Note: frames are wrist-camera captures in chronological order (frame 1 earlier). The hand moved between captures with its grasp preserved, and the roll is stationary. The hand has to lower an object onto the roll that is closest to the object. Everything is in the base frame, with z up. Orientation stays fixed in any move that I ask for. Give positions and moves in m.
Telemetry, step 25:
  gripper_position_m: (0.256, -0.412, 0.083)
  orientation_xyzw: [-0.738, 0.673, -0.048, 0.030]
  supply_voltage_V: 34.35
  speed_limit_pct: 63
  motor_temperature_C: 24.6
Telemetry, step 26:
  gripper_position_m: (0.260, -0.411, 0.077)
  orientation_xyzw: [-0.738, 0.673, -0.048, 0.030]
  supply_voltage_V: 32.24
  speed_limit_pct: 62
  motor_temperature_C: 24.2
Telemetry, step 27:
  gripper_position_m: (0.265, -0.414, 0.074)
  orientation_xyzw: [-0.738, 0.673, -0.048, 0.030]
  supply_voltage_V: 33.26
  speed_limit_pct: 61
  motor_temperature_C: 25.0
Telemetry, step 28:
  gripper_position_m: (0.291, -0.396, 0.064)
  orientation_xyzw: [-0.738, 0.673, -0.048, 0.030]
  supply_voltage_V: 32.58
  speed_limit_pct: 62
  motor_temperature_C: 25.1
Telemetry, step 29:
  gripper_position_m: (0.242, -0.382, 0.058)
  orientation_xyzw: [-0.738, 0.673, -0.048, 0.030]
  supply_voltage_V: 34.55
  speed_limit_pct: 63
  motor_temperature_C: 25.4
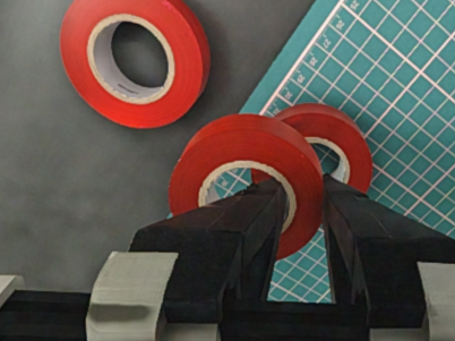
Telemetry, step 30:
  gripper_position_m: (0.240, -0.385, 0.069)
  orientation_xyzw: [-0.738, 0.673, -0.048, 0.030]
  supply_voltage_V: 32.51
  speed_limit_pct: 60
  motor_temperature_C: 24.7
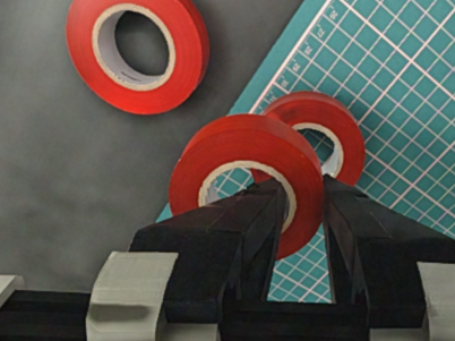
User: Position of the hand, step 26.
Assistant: (0.260, -0.411, 0.077)
